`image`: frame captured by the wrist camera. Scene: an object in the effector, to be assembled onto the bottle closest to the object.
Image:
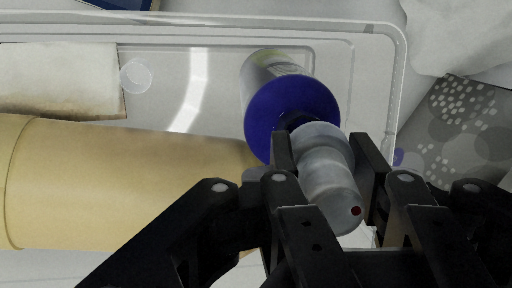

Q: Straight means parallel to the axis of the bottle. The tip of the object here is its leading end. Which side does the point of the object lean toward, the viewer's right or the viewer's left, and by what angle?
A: The viewer's right, 6°
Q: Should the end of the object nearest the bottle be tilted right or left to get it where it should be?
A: left
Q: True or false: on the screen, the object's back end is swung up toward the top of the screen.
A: False
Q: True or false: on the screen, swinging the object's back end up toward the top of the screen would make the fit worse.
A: False
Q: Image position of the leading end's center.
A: (315, 151)
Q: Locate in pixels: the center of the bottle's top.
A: (303, 138)
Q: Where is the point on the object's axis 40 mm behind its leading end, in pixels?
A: (336, 200)
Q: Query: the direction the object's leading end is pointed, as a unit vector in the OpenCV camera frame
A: [-0.04, -0.39, 0.92]
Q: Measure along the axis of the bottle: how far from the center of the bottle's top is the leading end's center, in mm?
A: 19.4 mm
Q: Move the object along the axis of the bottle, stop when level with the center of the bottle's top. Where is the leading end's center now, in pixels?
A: (304, 138)
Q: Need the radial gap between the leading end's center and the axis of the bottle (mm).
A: 0.3 mm
